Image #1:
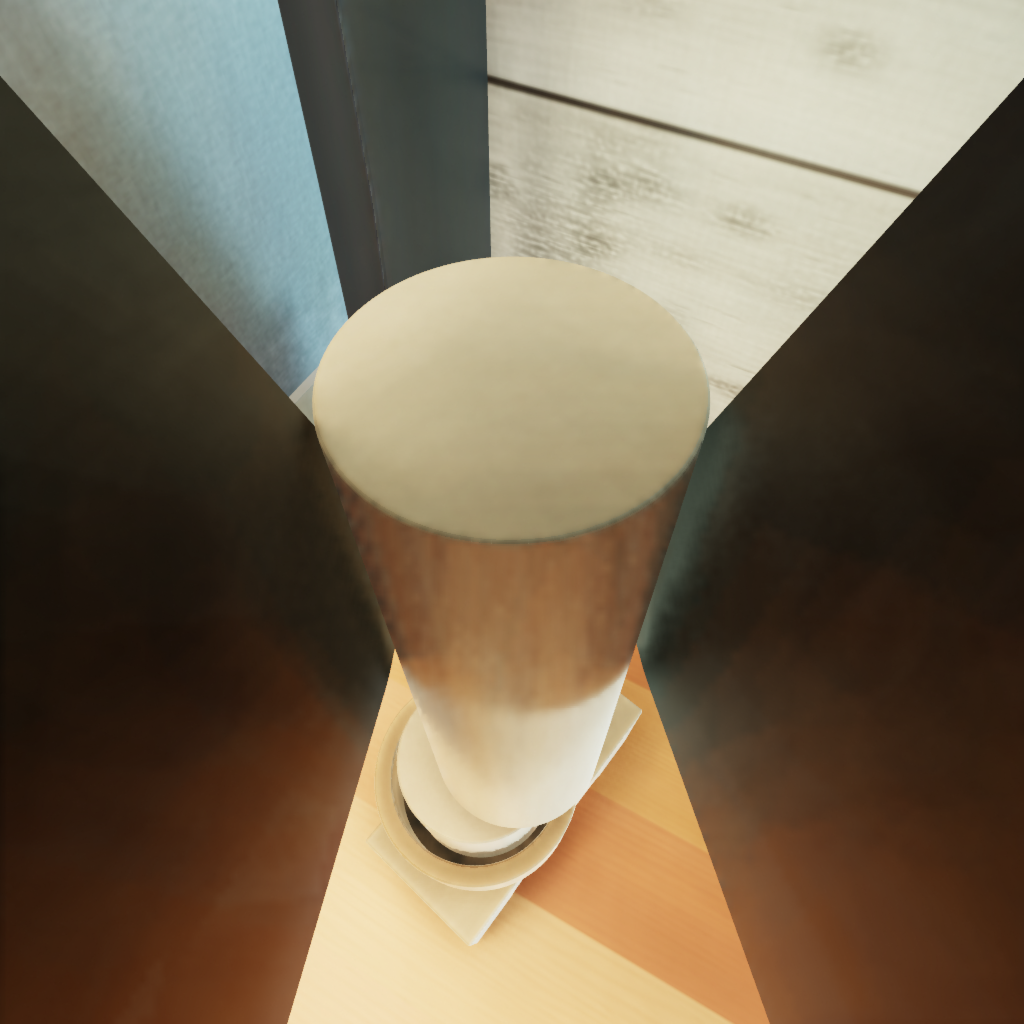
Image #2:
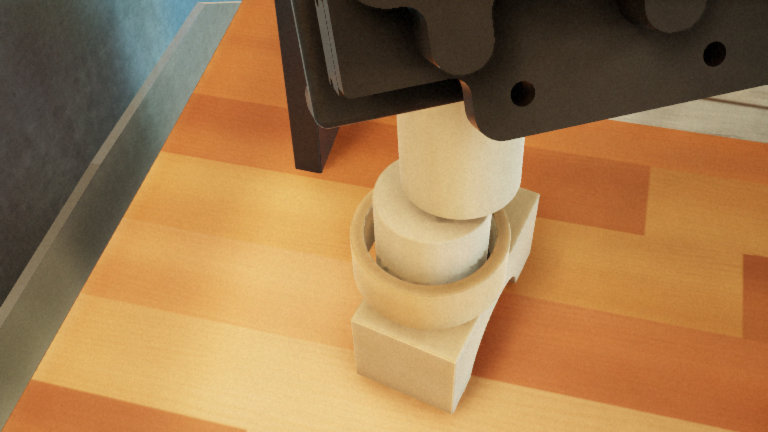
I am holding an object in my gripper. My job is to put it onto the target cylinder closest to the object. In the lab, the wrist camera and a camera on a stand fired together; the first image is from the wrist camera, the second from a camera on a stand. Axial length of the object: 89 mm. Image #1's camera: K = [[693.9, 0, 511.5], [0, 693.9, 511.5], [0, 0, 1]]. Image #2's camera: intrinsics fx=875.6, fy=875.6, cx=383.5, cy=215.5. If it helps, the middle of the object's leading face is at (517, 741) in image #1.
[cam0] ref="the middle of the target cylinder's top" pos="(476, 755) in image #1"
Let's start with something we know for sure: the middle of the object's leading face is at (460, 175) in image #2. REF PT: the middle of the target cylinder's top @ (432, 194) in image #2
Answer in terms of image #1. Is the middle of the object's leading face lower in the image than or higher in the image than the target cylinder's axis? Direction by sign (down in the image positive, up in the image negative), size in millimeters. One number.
-1.9

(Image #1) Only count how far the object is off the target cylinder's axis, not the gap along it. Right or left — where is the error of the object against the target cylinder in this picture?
Right

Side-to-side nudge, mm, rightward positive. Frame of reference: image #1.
-7.3 mm

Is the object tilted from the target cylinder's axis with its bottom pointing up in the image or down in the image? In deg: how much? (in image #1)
4.0° down

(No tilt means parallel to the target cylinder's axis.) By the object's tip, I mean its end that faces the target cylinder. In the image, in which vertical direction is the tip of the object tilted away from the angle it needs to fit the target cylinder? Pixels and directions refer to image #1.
Down

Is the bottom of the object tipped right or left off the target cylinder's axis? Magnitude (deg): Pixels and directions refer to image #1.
0.3° right
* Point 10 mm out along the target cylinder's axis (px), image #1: (473, 743)
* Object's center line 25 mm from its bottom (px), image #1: (516, 691)
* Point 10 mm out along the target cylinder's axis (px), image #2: (433, 166)
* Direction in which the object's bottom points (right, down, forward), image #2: [0.05, 0.67, 0.74]
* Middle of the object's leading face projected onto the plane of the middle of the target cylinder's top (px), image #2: (459, 182)
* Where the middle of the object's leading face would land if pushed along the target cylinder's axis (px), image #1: (517, 744)

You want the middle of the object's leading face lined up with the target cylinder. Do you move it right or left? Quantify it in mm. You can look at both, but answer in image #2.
6.4 mm left

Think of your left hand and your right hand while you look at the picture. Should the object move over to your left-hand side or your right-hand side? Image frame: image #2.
It should move over to the left-hand side.
